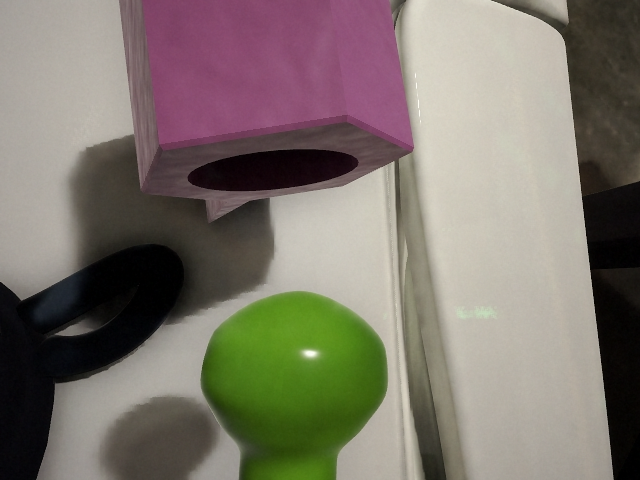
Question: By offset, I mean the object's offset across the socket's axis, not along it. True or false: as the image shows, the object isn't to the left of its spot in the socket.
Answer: True

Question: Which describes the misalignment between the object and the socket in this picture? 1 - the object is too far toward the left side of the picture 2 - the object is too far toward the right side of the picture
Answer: 2

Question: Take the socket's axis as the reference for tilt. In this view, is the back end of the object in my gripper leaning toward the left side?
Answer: Yes

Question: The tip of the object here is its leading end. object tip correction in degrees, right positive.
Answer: -14

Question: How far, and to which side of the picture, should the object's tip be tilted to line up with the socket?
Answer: 14° to the left

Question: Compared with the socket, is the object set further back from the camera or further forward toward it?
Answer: Further forward

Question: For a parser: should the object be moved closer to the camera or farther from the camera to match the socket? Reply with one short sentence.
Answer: It should be moved farther from the camera.
